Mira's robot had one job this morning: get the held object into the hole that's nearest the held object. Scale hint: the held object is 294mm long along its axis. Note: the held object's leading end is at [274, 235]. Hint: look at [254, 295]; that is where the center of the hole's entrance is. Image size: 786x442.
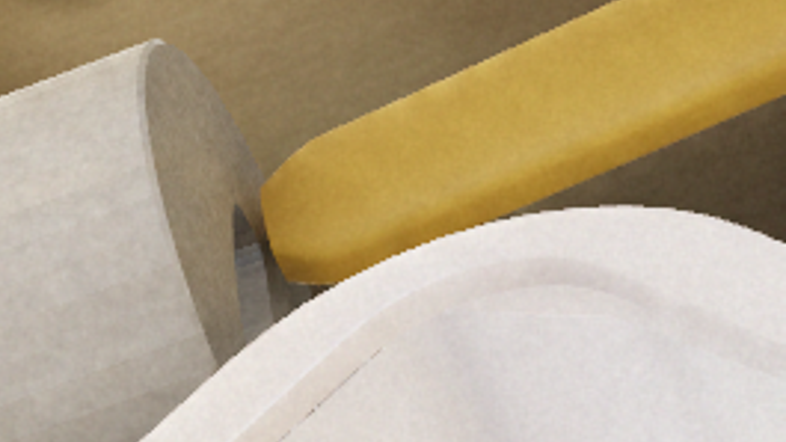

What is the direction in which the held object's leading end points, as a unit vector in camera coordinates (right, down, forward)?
[-0.90, 0.38, 0.21]

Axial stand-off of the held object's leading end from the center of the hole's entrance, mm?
2 mm

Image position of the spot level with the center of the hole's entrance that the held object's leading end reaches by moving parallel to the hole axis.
[255, 241]

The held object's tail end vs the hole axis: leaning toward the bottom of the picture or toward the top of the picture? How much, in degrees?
up, 2°

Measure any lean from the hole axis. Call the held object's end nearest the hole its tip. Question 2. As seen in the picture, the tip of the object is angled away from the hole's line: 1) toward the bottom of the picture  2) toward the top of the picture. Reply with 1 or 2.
1

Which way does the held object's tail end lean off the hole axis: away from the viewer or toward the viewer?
away

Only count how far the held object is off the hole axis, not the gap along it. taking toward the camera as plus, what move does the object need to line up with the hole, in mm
+9 mm

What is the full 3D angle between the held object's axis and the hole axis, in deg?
4°
